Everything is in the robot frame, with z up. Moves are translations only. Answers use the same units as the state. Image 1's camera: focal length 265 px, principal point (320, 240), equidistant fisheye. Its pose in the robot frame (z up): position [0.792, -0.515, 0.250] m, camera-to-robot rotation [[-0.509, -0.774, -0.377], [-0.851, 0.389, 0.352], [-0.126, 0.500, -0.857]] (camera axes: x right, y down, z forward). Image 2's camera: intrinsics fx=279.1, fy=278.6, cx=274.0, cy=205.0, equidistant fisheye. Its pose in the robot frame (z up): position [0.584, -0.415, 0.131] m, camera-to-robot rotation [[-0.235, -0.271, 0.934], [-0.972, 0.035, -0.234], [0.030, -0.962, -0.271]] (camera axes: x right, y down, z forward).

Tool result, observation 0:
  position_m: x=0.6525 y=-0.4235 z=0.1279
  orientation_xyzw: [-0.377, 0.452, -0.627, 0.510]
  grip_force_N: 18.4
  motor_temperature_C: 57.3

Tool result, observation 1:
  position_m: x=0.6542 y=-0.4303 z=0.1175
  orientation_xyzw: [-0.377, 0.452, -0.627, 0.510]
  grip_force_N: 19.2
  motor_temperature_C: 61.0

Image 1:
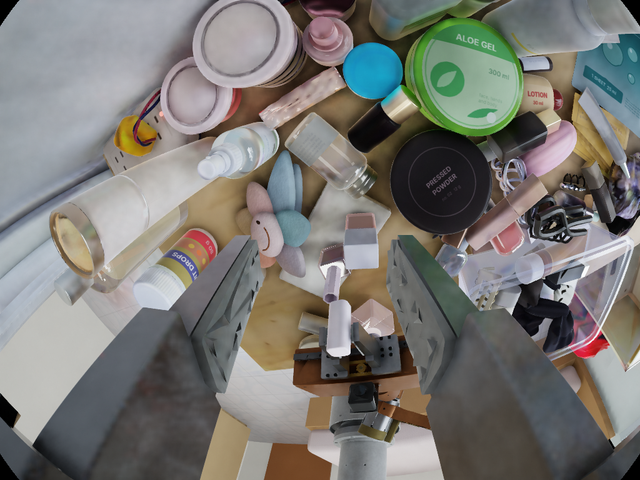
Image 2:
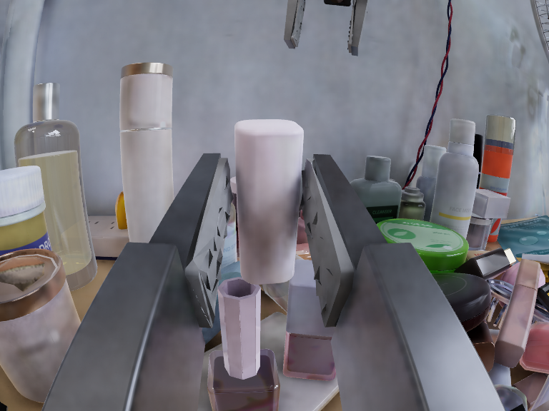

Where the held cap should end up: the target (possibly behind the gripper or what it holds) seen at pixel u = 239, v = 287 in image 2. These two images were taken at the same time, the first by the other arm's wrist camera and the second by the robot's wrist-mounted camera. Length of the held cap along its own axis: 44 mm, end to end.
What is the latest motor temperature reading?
61.0 C
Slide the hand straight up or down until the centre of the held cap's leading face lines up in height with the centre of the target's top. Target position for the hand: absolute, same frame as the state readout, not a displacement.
x=0.6542 y=-0.4303 z=0.1084
